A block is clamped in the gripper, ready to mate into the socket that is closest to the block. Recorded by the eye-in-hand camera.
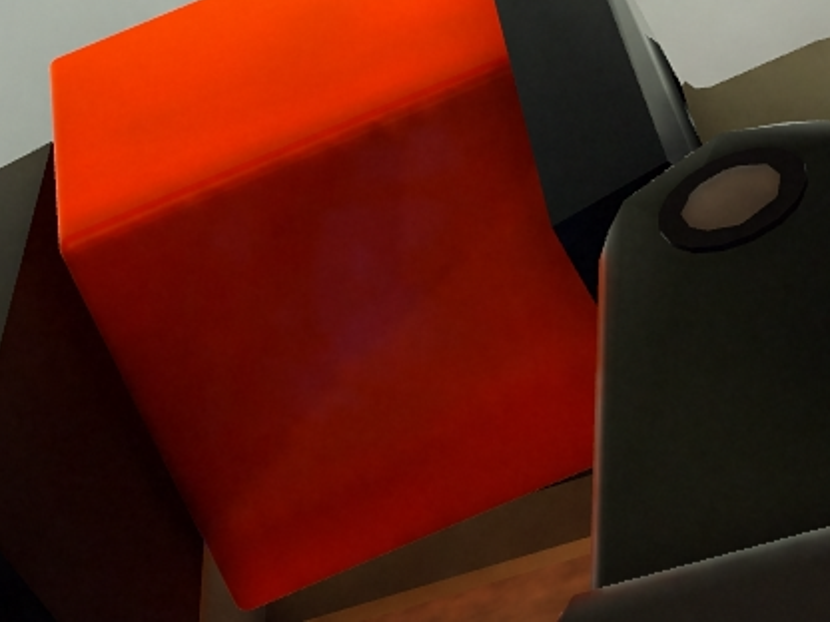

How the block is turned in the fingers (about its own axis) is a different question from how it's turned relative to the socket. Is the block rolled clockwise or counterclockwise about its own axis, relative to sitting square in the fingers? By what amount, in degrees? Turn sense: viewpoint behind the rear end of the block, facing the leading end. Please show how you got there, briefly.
Across its leading end, its midline runs from (213, 481) to (600, 321)
Square in the fingers, that would run from (212, 459) to (609, 341)
So it's rolled about 10° counterclockwise
So: Counterclockwise, 10 deg
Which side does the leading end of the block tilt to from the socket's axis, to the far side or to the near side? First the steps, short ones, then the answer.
If it were straight, the block would be seen about 60° from end-on
It's seen about 55° from end-on
Its rear end leans 60 - 55 = 5° to the near side, so its leading end points to the far side
So: Far side
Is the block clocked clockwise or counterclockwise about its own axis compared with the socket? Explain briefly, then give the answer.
Across its leading end, its midline runs from (213, 481) to (600, 321)
Matched to the socket, that would run from (212, 460) to (609, 340)
So it's rolled about 9° counterclockwise
So: Counterclockwise
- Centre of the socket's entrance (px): (380, 455)
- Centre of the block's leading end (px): (407, 401)
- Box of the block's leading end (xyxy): [192, 228, 677, 621]
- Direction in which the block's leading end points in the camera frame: [0.34, 0.86, 0.38]
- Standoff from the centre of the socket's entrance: 3.4 mm
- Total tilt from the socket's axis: 5 deg
